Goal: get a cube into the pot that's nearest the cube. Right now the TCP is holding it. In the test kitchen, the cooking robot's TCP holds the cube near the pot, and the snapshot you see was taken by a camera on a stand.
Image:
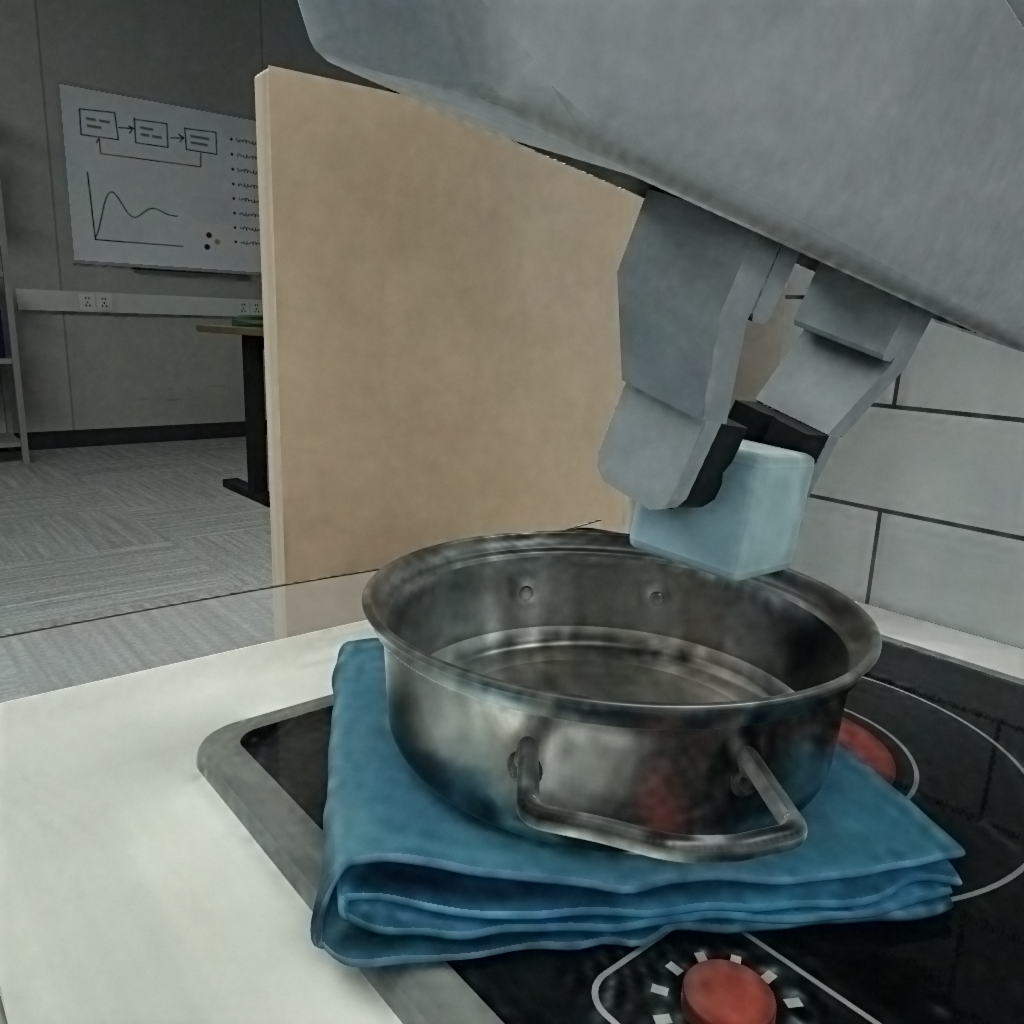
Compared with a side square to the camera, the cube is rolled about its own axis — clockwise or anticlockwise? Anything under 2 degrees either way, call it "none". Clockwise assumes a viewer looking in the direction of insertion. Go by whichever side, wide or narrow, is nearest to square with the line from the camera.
Clockwise
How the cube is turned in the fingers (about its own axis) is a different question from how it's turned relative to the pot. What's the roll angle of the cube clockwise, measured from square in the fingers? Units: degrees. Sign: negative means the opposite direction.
-3
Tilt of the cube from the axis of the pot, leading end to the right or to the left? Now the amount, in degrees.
Left, 7 degrees
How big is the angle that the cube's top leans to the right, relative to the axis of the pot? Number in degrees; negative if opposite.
7
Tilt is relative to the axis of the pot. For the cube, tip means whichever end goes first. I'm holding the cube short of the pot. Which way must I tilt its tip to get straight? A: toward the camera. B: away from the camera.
B
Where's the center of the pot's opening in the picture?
(612, 595)
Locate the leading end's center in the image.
(708, 558)
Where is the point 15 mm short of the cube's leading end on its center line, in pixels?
(724, 485)
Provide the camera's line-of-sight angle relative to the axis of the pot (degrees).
71 degrees
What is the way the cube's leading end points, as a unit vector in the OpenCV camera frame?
[-0.16, 0.96, 0.22]
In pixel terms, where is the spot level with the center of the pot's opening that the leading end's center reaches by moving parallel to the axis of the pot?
(704, 601)
